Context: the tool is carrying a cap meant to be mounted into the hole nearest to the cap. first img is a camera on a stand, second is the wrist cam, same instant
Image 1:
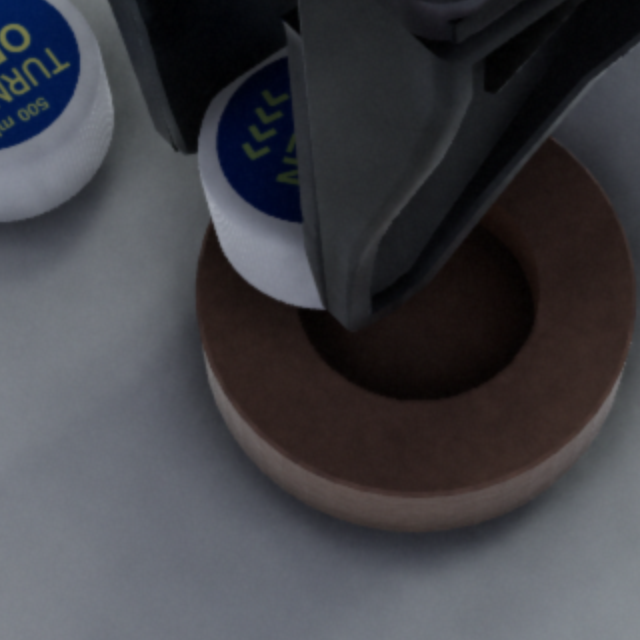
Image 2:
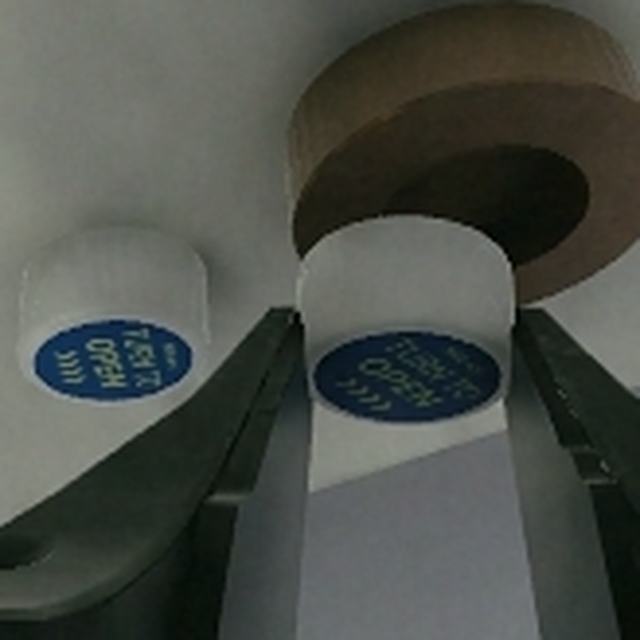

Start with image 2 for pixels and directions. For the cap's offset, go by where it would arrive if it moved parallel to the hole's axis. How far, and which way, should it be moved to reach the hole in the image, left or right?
13 mm right
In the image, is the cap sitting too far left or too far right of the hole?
Left
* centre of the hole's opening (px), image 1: (417, 285)
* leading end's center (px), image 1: (334, 204)
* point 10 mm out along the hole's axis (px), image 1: (419, 253)
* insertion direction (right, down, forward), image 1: [-0.07, 0.37, 0.93]
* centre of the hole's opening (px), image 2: (484, 216)
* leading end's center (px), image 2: (404, 278)
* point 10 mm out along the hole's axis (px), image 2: (500, 273)
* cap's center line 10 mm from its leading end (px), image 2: (406, 340)
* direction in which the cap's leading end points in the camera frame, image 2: [0.02, -0.74, 0.67]
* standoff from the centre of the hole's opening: 7 mm
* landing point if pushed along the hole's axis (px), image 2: (397, 240)
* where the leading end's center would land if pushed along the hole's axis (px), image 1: (335, 227)
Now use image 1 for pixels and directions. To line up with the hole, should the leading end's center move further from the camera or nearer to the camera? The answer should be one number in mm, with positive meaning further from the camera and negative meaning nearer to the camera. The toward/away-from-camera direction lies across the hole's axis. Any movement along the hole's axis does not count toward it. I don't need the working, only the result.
-8
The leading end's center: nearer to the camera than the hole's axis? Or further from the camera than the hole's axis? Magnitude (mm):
8 mm further
